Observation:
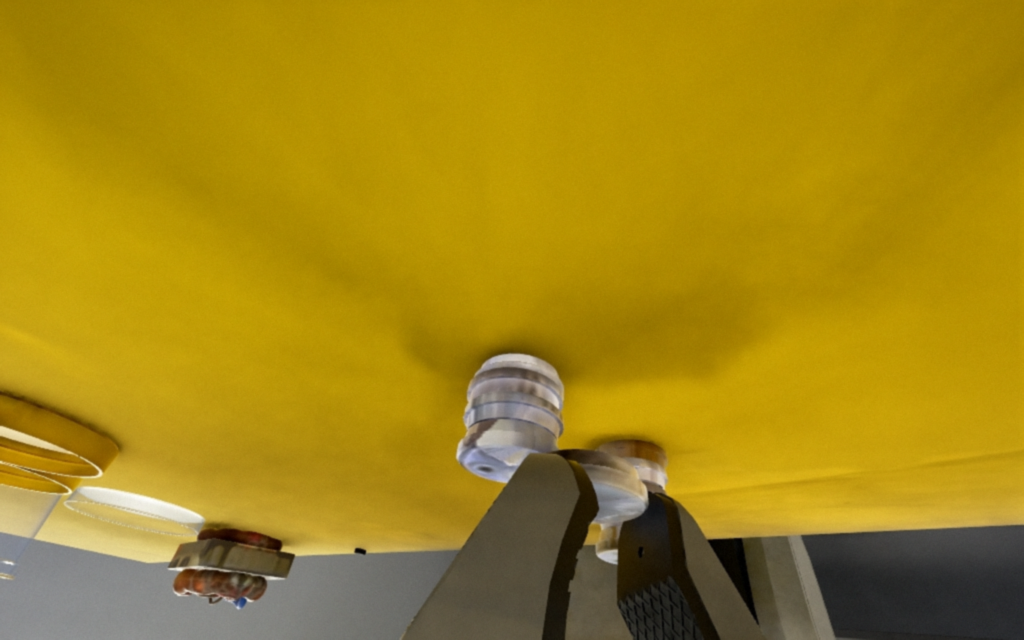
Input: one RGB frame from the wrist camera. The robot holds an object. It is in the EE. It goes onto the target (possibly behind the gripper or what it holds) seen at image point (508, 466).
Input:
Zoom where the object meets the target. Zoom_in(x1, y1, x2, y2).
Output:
zoom_in(370, 140, 870, 640)
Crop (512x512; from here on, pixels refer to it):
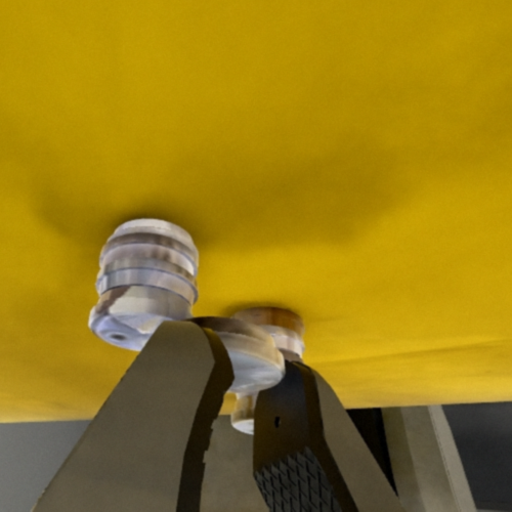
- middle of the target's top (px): (141, 334)
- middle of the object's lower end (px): (217, 340)
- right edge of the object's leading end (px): (274, 346)
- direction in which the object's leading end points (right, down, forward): [0.12, -0.72, 0.68]
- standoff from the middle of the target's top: 0.27 cm
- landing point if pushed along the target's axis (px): (217, 328)
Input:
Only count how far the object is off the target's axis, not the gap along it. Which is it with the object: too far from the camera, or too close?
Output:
Too close to the camera, 7.8 mm.
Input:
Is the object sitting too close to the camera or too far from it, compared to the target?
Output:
Too close
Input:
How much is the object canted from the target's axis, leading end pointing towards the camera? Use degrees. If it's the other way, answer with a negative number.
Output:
-1
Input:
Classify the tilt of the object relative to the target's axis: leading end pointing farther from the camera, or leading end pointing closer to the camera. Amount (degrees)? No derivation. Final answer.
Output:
farther, 1°
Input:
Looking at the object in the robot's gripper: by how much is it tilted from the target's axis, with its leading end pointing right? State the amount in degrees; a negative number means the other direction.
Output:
0
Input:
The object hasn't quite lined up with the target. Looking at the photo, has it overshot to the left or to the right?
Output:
It has overshot to the right.
